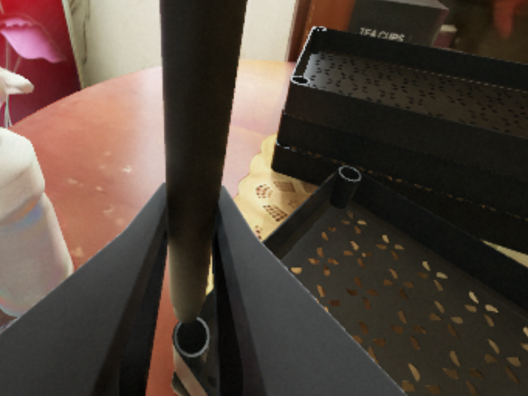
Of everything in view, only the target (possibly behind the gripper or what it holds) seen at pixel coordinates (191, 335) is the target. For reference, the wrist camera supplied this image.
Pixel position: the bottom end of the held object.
(187, 307)
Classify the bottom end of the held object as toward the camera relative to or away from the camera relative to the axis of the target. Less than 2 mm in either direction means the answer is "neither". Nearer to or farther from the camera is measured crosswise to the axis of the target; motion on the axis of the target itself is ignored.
away
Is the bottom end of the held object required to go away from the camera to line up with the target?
no
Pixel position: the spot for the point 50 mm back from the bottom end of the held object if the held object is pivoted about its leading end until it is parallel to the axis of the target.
(190, 248)
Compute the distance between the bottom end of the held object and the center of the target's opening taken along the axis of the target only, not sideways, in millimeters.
6.3 mm
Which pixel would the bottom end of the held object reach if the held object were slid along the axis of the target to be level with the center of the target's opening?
(186, 313)
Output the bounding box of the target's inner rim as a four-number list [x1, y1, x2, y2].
[177, 319, 206, 353]
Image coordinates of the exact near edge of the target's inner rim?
(190, 353)
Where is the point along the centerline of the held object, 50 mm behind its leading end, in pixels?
(189, 259)
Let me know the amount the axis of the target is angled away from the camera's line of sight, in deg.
21°
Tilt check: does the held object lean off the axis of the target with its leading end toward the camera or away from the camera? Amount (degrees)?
away, 5°
